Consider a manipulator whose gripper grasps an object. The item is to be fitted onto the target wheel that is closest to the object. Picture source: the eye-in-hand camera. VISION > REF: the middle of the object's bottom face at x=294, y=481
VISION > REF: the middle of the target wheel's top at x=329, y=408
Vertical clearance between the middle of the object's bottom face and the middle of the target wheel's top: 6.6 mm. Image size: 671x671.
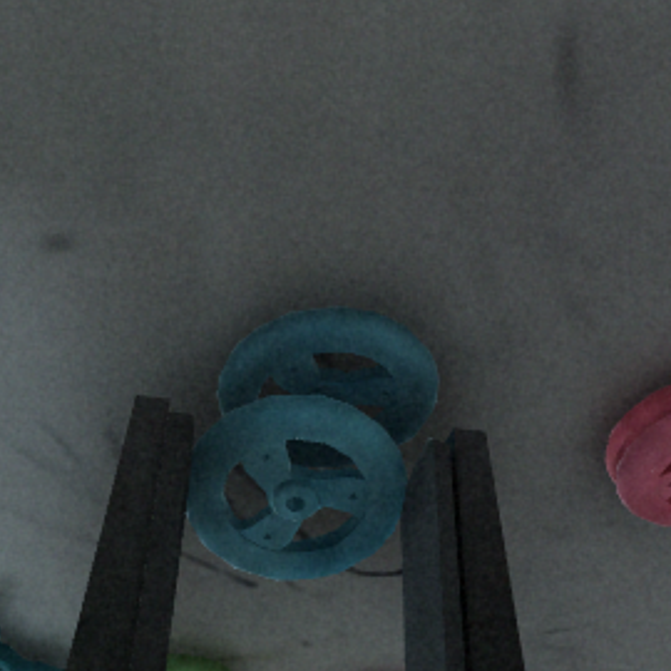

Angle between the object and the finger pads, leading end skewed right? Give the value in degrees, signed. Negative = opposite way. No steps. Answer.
0

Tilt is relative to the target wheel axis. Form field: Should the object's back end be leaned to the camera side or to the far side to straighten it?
The back end should be leaned 16° to the far side.

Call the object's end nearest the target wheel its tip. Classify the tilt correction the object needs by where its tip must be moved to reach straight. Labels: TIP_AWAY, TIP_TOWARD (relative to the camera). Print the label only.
TIP_TOWARD

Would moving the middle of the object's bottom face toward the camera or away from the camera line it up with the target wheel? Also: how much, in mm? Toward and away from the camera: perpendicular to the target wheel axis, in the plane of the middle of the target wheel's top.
7.4 mm toward

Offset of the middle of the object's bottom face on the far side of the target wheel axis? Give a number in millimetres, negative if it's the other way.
7.4
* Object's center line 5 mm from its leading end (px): x=295, y=504
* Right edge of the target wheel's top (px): x=439, y=401
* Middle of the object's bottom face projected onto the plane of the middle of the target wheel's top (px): x=292, y=444
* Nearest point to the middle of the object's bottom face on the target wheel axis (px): x=333, y=445
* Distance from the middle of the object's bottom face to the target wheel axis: 9.2 mm
